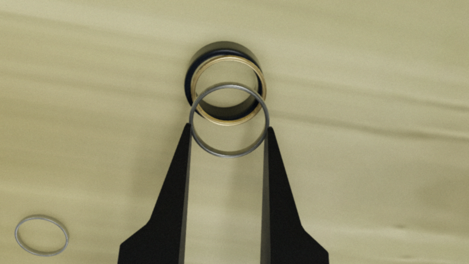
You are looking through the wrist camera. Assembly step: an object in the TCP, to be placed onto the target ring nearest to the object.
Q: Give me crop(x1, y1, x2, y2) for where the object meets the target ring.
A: crop(170, 10, 320, 160)
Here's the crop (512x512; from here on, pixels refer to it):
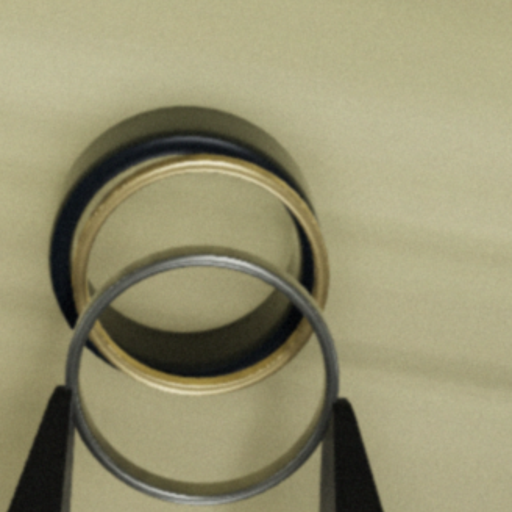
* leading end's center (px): (202, 372)
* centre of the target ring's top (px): (201, 283)
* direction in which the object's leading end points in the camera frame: [-0.01, -0.42, 0.91]
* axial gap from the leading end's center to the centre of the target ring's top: 1.05 cm
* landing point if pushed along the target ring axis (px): (199, 314)

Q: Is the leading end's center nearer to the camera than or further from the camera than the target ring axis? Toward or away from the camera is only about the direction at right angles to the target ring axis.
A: further

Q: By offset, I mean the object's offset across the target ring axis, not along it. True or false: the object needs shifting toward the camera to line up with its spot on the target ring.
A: True

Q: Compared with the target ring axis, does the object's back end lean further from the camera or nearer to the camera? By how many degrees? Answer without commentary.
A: 5° nearer

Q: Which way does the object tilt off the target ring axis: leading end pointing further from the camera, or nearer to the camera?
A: further
